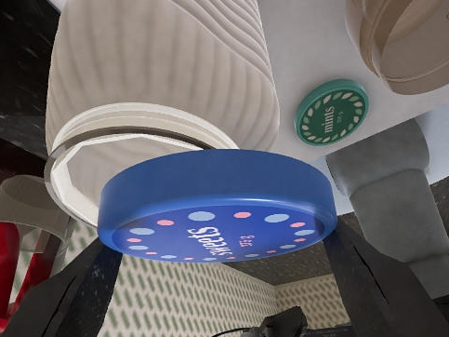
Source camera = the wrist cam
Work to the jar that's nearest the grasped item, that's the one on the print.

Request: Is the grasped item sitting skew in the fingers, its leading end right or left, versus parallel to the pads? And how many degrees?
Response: 0 degrees
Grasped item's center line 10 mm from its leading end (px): (220, 237)
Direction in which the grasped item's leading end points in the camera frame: [-0.06, -0.95, 0.32]
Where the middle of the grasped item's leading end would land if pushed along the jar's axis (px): (218, 194)
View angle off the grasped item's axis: 69 degrees
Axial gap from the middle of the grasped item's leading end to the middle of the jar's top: 10.1 mm
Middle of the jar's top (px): (158, 205)
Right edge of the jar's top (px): (249, 209)

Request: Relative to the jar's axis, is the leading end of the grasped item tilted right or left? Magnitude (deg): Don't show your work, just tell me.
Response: 2 degrees left
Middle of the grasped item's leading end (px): (219, 214)
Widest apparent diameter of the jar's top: 210 px
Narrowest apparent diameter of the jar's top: 113 px

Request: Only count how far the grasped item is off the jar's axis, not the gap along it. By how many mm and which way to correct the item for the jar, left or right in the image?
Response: 26.4 mm left

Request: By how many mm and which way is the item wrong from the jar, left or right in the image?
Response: 26.4 mm right

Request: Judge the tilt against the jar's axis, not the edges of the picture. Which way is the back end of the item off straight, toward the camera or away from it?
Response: Away from the camera, by 10°.
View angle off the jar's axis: 57 degrees
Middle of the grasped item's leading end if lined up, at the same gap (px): (156, 225)

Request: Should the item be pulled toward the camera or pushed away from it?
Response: pushed

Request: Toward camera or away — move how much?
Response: 11.5 mm away from the camera.
